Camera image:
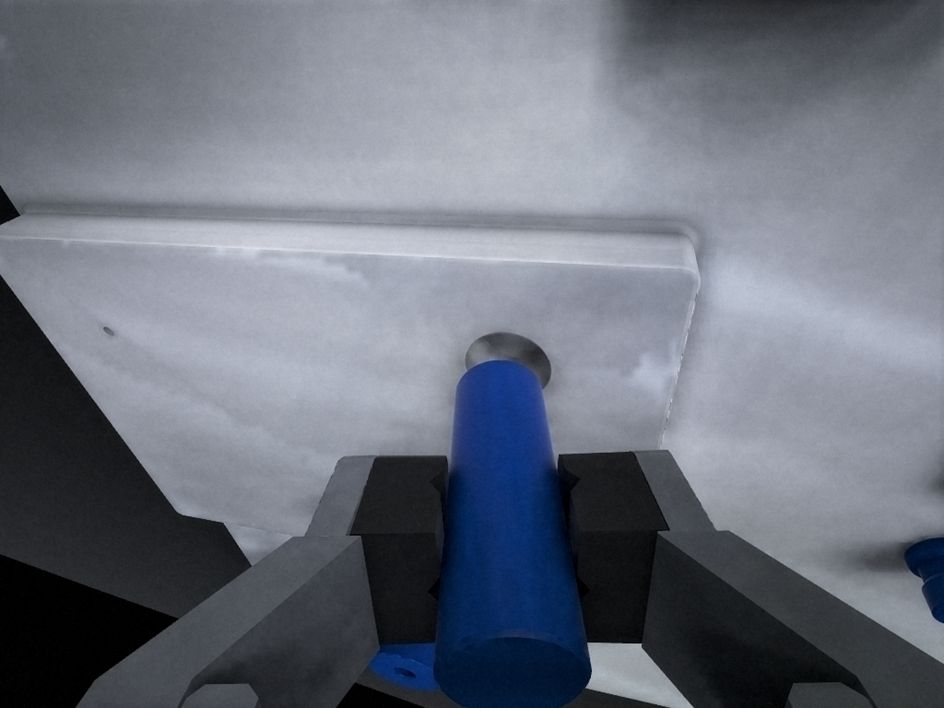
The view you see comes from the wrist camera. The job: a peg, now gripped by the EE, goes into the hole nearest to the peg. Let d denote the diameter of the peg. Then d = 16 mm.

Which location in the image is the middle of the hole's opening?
[507, 368]

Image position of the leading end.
[498, 395]

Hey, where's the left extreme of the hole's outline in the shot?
[465, 356]

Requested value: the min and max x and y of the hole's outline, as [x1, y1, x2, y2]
[465, 333, 550, 399]

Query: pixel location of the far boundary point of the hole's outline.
[498, 397]

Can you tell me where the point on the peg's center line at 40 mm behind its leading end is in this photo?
[508, 596]

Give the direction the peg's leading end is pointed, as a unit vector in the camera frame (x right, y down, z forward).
[0.02, -0.51, 0.86]

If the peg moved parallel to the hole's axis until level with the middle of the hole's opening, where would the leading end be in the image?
[506, 368]

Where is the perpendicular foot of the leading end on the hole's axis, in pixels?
[499, 395]

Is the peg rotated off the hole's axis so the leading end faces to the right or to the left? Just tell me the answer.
Left

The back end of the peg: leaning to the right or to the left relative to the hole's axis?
Right

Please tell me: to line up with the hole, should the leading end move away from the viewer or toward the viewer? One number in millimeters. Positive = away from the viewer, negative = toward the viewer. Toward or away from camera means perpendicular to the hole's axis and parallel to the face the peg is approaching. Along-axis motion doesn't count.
0

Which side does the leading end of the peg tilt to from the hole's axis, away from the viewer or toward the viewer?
Away

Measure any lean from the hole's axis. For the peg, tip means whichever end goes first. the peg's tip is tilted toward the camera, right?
no

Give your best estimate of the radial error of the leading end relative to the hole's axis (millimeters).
0 mm
